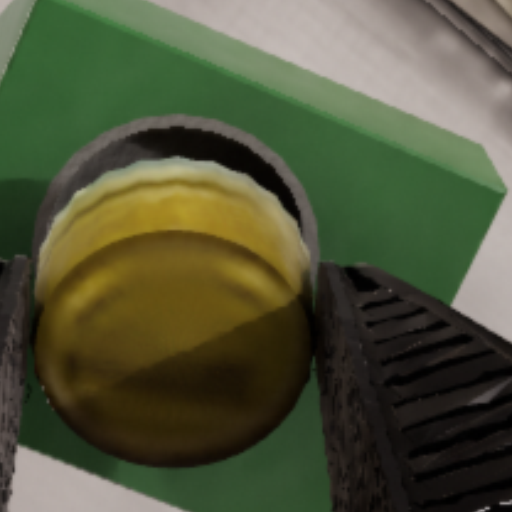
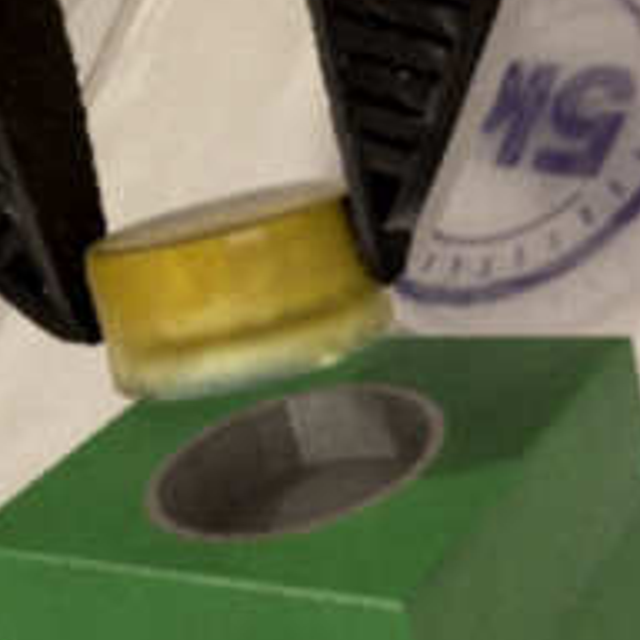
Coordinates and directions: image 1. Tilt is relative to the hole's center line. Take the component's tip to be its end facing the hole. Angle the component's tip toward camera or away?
away

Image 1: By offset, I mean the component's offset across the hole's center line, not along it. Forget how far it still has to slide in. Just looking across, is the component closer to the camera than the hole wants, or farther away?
closer

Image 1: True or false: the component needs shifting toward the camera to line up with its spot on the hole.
False

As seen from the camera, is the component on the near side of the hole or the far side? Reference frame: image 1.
near
